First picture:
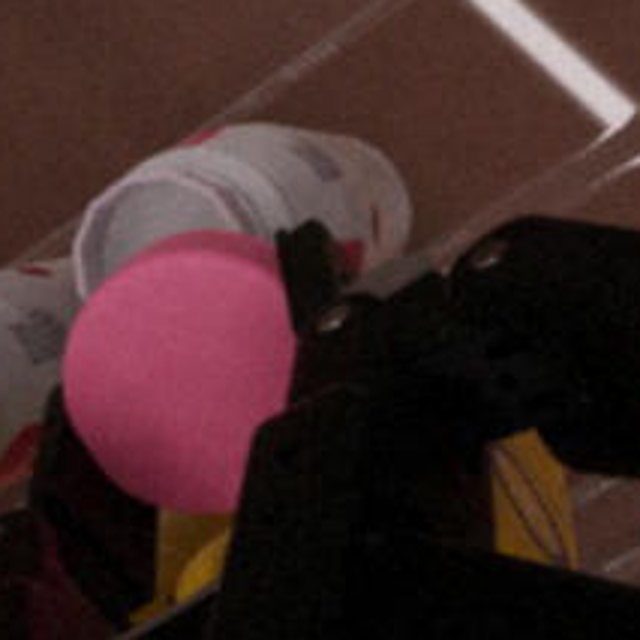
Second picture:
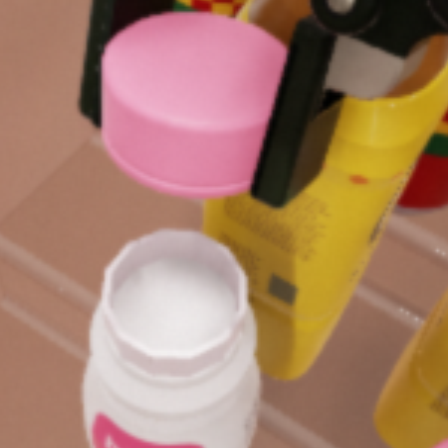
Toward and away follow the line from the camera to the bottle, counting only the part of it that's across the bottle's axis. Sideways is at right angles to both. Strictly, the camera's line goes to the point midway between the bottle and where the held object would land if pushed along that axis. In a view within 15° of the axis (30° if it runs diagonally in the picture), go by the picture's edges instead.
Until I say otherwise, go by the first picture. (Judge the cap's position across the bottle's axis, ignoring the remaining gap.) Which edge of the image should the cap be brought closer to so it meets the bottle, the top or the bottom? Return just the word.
top
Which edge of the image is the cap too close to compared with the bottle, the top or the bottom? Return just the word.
bottom
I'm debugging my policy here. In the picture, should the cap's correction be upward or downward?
Upward
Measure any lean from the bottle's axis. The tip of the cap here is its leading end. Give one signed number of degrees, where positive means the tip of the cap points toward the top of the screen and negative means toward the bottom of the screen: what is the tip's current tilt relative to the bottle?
8
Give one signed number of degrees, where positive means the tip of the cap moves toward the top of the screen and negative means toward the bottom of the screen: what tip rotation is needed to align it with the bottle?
-8
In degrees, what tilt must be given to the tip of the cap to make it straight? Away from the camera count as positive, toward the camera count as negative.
-5°
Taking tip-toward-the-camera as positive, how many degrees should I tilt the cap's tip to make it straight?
5 degrees
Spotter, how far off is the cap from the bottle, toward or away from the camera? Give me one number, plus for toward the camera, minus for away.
+12.7 mm
